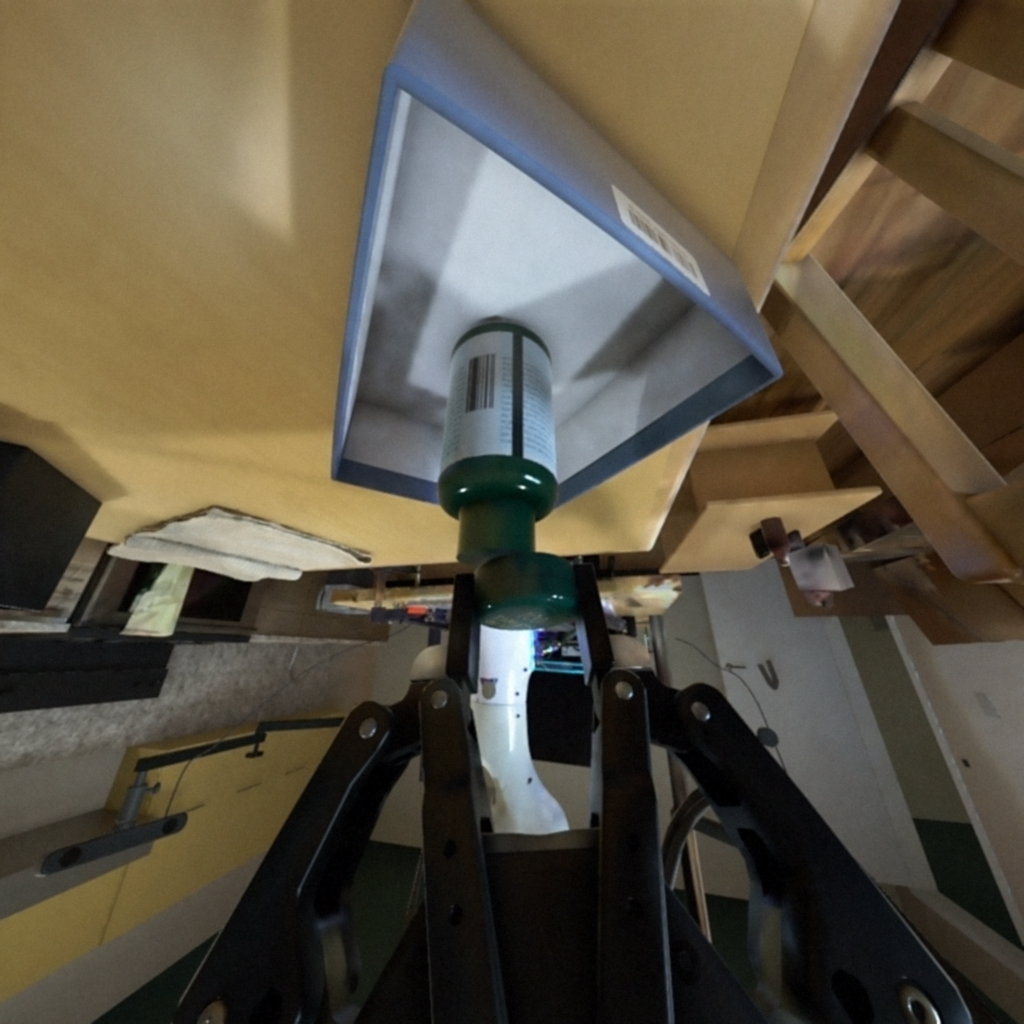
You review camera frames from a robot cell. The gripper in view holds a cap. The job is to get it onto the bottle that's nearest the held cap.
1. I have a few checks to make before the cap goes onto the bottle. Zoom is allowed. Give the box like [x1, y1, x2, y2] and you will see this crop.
[400, 520, 630, 750]
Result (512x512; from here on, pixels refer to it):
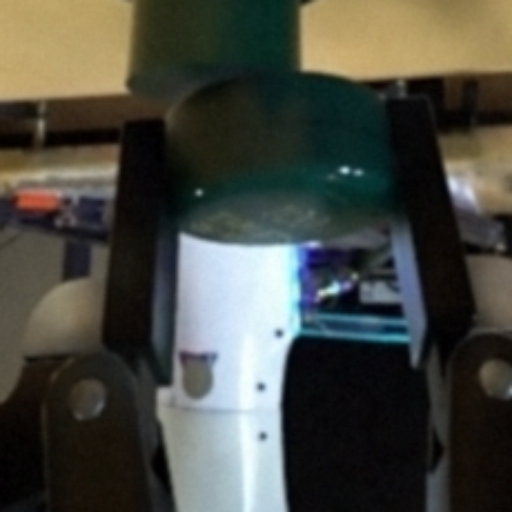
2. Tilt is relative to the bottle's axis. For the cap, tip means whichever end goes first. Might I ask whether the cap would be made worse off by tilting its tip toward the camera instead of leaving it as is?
No
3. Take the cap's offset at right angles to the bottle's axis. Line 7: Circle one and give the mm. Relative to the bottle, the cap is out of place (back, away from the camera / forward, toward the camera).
Back, away from the camera, 5.3 mm
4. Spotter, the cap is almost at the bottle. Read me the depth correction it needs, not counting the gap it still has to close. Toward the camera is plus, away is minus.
+5.3 mm
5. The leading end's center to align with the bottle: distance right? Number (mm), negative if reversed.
-11.0
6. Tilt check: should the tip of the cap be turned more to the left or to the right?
right
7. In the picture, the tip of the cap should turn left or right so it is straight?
right
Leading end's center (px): (275, 118)
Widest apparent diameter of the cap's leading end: 222 px
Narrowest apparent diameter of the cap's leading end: 88 px
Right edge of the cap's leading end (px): (384, 113)
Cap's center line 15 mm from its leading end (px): (282, 201)
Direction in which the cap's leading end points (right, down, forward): [-0.05, -0.83, 0.55]
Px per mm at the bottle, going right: 5.7
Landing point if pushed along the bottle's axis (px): (275, 96)
